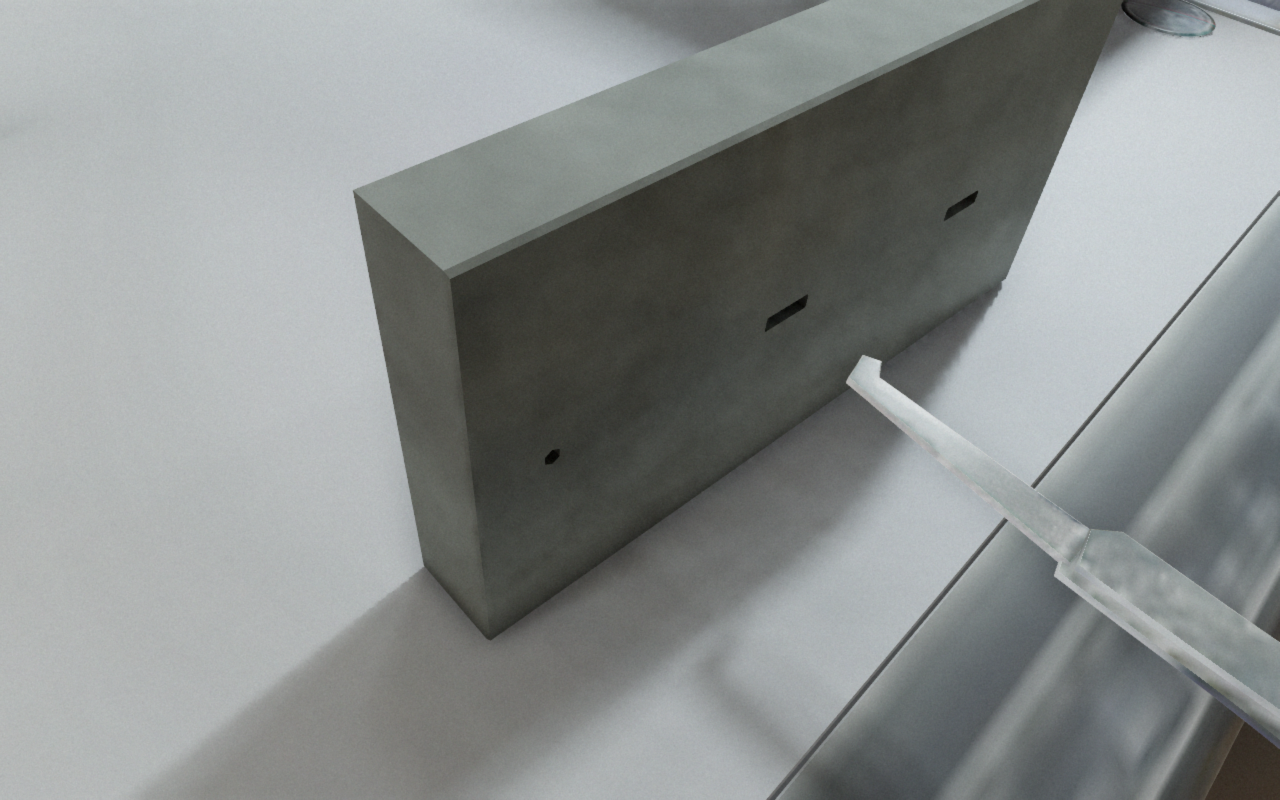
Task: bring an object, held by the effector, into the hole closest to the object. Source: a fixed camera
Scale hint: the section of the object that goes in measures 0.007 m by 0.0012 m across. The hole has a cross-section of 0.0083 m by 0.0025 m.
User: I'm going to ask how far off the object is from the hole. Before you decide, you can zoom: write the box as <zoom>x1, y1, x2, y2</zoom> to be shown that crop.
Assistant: <zoom>690, 170, 1100, 580</zoom>
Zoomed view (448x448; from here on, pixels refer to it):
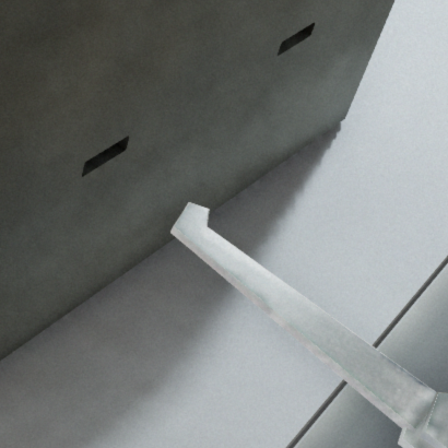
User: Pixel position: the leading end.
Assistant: [176, 212]
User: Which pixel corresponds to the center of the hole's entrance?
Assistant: [105, 156]
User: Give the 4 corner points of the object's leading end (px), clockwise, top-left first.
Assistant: [163, 219], [192, 198], [189, 205], [160, 226]
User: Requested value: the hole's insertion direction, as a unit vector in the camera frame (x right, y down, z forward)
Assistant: [-0.66, -0.57, 0.49]
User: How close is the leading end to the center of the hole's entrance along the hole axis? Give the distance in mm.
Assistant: 10.8 mm
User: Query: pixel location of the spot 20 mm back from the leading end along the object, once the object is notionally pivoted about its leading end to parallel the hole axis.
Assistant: [312, 309]
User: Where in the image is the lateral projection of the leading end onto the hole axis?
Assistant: [172, 203]
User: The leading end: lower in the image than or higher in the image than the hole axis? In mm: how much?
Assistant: 0.6 mm lower
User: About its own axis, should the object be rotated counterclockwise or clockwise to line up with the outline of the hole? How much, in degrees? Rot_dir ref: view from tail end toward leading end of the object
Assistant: 1° counterclockwise
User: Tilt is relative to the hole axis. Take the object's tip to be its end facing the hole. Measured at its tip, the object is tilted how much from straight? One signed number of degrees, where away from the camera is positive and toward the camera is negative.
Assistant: -3°
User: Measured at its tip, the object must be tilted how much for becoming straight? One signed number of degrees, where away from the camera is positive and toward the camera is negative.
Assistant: +3°
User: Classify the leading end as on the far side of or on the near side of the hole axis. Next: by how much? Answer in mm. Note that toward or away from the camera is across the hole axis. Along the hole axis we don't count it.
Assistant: 3.1 mm to the far side
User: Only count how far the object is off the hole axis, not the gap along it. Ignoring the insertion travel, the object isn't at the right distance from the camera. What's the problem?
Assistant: It's too far from the camera.
